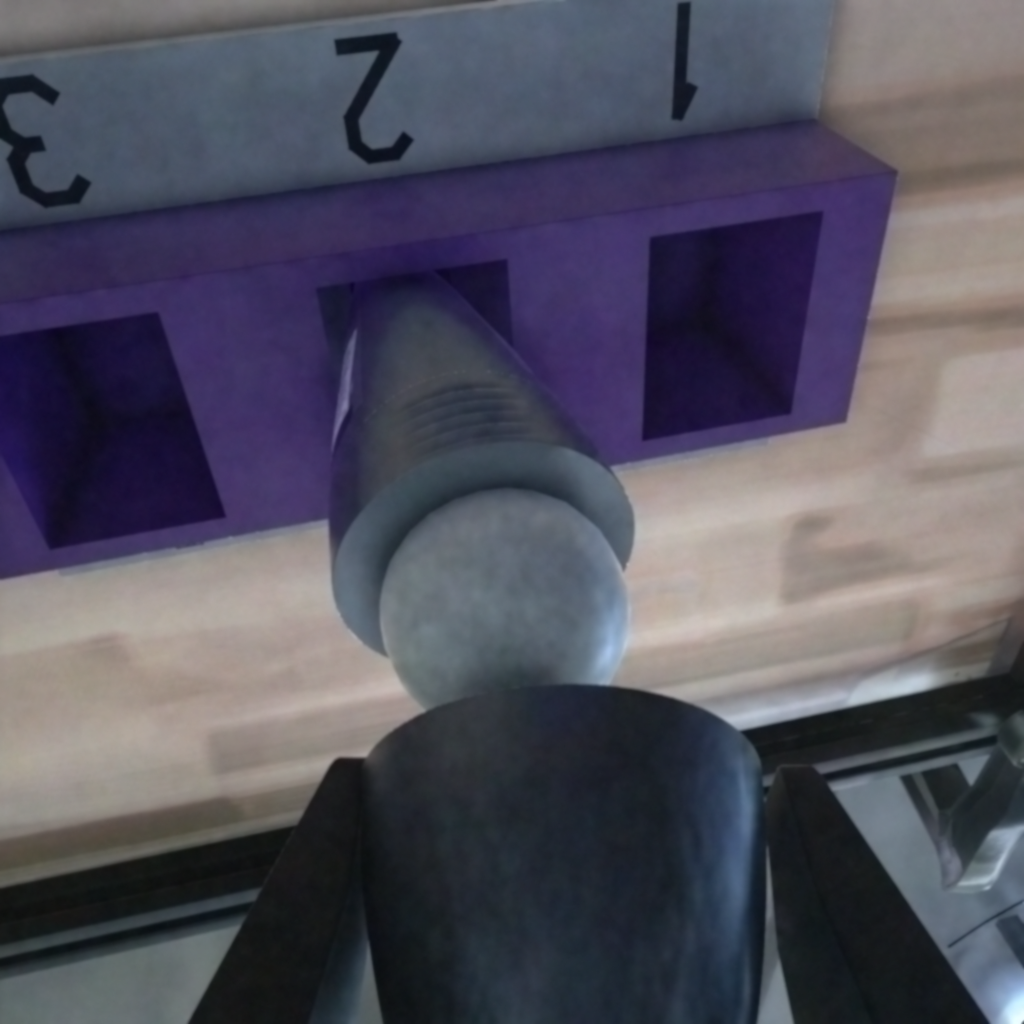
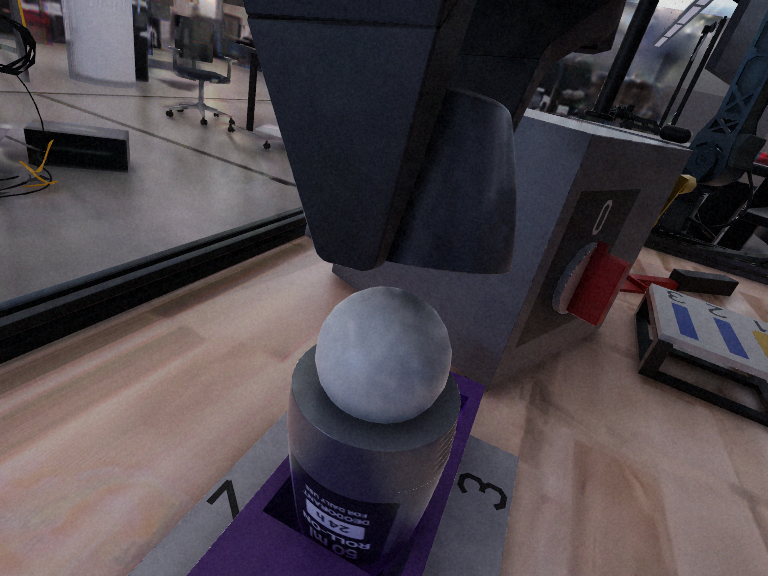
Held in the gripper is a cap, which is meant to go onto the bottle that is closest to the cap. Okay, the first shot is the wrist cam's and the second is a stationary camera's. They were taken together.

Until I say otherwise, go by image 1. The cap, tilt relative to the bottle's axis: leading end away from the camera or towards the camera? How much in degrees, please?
6 degrees towards

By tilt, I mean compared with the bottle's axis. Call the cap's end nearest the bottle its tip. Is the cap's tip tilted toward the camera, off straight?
Yes.

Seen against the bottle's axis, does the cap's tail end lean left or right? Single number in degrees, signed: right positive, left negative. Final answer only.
-14

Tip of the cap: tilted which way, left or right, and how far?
14° to the right

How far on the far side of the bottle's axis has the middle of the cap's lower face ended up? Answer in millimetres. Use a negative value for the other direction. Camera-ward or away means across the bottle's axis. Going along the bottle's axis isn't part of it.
0.6

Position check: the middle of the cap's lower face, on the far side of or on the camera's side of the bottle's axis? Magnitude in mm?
0.6 mm to the far side
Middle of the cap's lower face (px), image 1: (559, 790)
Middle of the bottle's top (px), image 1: (535, 707)
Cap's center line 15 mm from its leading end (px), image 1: (564, 927)
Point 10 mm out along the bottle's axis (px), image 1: (556, 774)
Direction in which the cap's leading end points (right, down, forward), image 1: [0.00, -0.73, 0.68]
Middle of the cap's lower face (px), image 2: (407, 250)
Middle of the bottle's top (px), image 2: (397, 296)
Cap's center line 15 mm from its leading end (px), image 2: (419, 181)
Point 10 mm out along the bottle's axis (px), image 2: (407, 257)
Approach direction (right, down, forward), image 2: [-0.21, 0.87, 0.45]
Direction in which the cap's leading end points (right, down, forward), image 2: [-0.17, 0.96, 0.21]
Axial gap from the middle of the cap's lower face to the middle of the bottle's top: 11.7 mm
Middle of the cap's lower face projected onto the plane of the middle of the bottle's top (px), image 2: (395, 295)
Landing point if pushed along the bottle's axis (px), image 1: (534, 710)
